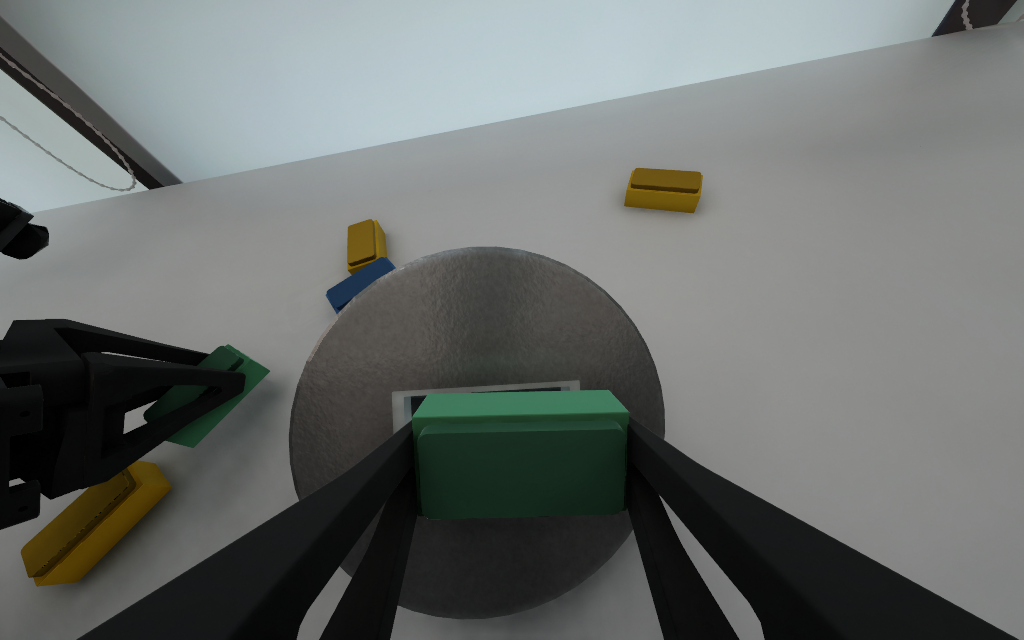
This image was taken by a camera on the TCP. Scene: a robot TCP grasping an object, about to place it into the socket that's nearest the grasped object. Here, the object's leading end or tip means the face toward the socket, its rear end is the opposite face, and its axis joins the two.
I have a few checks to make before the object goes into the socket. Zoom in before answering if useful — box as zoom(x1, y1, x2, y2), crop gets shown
zoom(280, 250, 650, 620)
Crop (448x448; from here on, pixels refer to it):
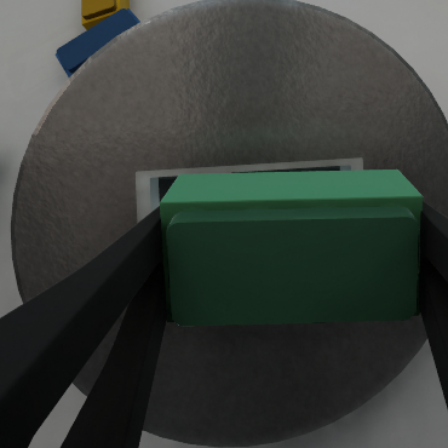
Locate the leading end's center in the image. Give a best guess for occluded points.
[289, 223]
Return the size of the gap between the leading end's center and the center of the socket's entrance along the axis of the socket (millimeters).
18.0
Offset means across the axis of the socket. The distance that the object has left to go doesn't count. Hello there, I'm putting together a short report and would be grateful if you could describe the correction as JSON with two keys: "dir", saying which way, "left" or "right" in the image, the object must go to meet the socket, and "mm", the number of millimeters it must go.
{"dir": "left", "mm": 10.5}
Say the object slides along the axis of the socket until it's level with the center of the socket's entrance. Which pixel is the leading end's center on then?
[282, 203]
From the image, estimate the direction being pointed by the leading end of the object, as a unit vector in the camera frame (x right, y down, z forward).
[-0.02, -0.12, 0.99]
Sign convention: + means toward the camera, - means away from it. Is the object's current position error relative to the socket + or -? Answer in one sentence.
The error is +.
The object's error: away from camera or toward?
Toward the camera.
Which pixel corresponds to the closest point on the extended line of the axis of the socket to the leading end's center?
[259, 246]
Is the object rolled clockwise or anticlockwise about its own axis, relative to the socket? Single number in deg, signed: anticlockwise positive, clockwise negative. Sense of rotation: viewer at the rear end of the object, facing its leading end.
0
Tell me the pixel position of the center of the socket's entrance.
[255, 223]
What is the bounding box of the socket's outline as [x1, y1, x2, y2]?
[149, 165, 353, 285]
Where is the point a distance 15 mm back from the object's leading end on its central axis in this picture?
[292, 251]
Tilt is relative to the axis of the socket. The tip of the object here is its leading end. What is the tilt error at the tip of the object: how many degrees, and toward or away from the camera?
4° toward the camera
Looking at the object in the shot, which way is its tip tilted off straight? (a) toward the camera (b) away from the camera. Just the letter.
a
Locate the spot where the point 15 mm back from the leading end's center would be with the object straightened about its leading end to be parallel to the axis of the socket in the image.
[298, 245]
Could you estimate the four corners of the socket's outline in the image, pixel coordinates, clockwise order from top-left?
[149, 177], [350, 165], [353, 266], [154, 285]
